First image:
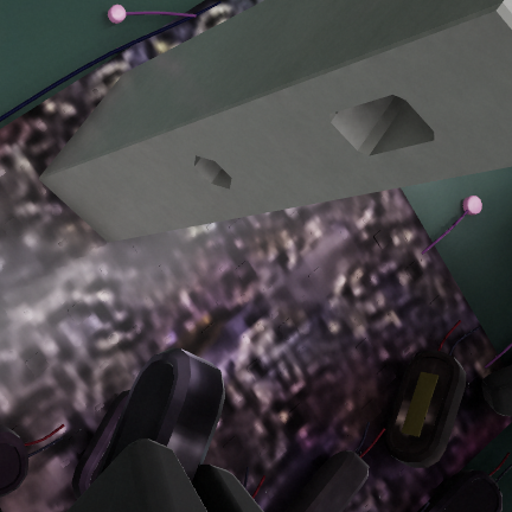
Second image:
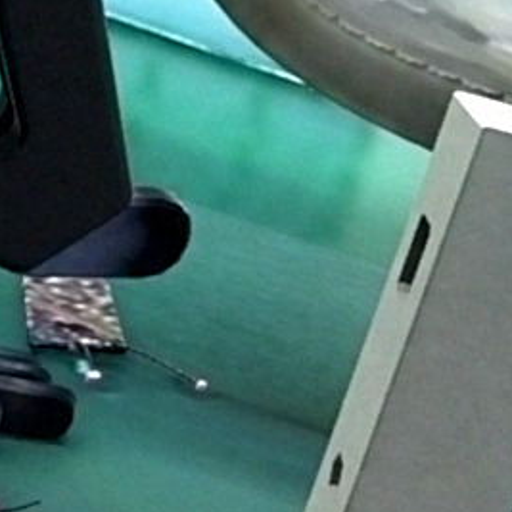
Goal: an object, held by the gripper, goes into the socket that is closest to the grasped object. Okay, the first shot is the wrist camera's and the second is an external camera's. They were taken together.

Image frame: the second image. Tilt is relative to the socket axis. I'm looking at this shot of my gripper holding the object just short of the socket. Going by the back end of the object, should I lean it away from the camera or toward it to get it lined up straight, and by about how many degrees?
Away from the camera, 14°
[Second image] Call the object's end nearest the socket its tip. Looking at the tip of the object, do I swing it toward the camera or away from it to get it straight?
Toward
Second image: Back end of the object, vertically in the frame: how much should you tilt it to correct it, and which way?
8°, up
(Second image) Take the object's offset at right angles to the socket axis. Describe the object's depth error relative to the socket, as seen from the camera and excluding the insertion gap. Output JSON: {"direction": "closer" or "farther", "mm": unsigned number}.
{"direction": "farther", "mm": 2.2}
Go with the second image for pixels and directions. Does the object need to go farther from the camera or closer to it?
Closer to the camera, by 2.2 mm.
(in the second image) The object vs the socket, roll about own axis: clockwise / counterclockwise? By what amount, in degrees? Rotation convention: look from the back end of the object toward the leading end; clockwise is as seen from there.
0°
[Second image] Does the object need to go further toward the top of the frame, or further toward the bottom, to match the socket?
Further toward the top
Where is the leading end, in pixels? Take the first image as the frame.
(192, 355)
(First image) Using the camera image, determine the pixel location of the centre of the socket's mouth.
(380, 126)
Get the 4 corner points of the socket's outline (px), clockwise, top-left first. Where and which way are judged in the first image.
(324, 115), (398, 92), (440, 138), (363, 157)
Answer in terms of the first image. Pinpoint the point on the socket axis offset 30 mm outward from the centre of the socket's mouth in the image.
(213, 367)
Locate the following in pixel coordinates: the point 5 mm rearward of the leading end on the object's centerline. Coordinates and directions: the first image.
(172, 405)
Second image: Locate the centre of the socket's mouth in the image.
(413, 258)
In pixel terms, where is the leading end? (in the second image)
(185, 234)
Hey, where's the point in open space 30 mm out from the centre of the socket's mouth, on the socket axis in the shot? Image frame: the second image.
(188, 213)
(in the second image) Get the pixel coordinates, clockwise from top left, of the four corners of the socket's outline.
(422, 210), (432, 228), (403, 308), (395, 287)
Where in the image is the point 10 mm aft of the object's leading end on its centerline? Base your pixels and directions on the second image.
(102, 230)
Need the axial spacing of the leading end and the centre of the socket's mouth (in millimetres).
29.5 mm
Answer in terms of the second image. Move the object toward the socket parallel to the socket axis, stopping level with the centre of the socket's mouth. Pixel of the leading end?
(404, 276)
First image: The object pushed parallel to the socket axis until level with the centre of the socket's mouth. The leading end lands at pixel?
(353, 125)
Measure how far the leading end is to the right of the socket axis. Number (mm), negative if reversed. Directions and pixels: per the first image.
-2.3
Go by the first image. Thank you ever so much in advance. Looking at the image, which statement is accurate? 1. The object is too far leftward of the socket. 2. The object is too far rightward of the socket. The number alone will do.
1
